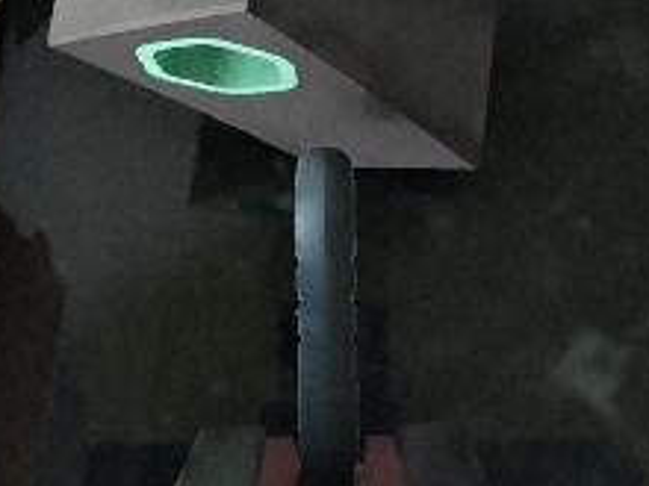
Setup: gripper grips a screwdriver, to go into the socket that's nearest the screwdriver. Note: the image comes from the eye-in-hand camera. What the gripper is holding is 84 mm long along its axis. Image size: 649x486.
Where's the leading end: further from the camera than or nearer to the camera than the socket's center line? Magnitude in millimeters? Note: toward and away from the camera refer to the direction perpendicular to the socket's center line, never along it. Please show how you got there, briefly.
Leading end at (324, 151), socket at (217, 67)
Gap along the axis ≈ 5.2 mm
Pushed straight in, it lands at (332, 92)
Its miss has a component of 9.5 px further from the camera
Scale that way ≈ 3.71 px/mm
Offset = 9.5 / 3.71 = 2.6 mm
=> Further, 2.6 mm
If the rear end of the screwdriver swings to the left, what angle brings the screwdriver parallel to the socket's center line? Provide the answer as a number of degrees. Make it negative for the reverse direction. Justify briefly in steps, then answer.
Leading end at (324, 151)
20 mm back along its center line: (327, 394)
If it were straight, that would be at (293, 392)
The difference has a component of 33.6 px to the right
At about 12.44 px/mm, that's 33.6 / 12.44 = 2.7 mm
Its rear end leans asin(2.7 / 20) = 8° that way, so its leading end points to the left
=> 8
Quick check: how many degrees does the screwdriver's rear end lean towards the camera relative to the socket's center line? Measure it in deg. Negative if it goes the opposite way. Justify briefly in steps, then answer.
If it were straight, the screwdriver would be seen about 76° from end-on
It's seen about 74° from end-on
Its rear end leans 76 - 74 = 2° nearer to the camera, so its leading end points further from the camera
=> 2
